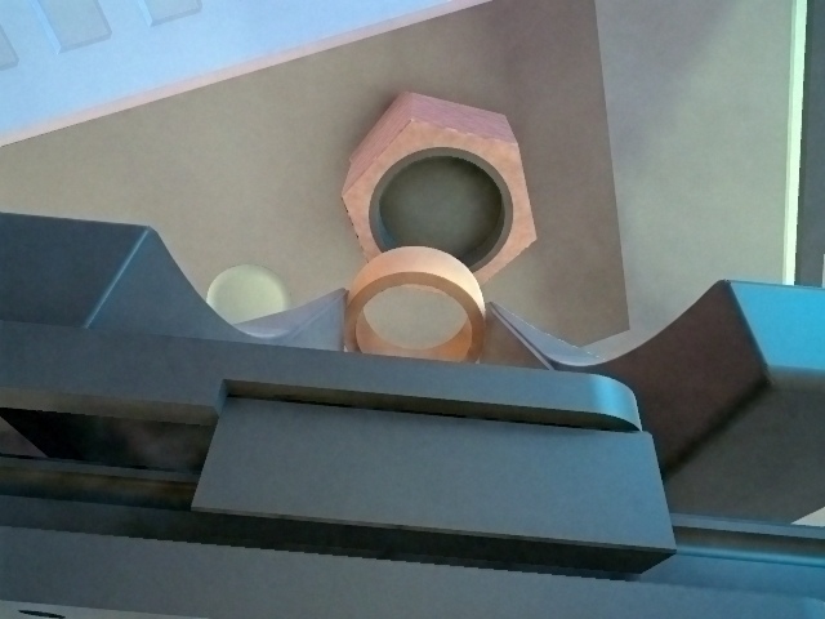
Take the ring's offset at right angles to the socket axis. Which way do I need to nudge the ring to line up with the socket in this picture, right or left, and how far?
Right, 8.2 mm

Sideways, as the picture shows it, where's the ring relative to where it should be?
Too far left

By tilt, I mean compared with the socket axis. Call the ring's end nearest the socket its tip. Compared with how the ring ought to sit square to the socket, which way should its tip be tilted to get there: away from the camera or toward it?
Toward it

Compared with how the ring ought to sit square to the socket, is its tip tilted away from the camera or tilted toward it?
Away from the camera

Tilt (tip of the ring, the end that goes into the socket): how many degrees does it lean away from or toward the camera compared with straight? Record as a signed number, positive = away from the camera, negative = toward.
2°

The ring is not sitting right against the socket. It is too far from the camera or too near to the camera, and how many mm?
Too far from the camera, by 16.4 mm.

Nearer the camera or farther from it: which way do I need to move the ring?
Nearer the camera.

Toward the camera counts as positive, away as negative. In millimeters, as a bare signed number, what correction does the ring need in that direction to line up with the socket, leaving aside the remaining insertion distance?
16.4
